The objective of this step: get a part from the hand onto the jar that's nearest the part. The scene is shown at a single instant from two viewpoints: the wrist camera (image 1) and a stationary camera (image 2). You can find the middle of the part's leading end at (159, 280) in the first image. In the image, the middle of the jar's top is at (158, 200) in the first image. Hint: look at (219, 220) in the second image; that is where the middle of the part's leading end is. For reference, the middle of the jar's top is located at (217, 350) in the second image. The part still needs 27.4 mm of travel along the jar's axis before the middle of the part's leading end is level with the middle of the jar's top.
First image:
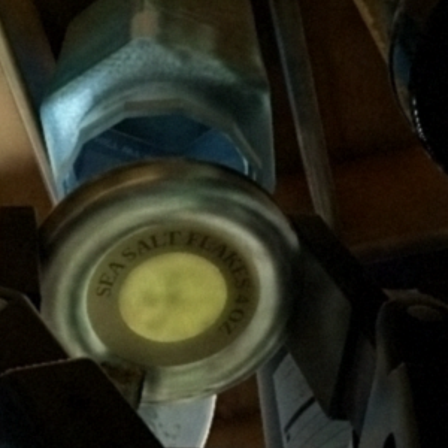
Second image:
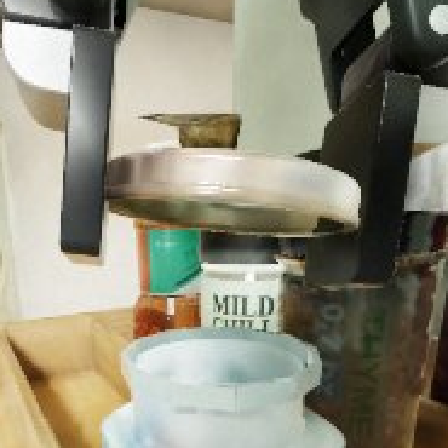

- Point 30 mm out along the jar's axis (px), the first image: (157, 288)
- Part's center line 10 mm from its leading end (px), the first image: (169, 312)
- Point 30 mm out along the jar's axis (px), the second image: (217, 207)
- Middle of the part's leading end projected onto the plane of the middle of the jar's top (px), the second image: (219, 350)
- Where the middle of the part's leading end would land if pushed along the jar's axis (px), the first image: (160, 200)

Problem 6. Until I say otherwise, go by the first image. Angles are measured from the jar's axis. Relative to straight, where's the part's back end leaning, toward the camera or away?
It's leaning toward the camera.

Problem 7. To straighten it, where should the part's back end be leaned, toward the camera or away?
It should be leaned away from the camera.

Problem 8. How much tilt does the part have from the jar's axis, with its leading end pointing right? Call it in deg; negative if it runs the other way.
-10

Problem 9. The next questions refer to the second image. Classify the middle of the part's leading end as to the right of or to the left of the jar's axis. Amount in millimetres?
Right, 0.4 mm
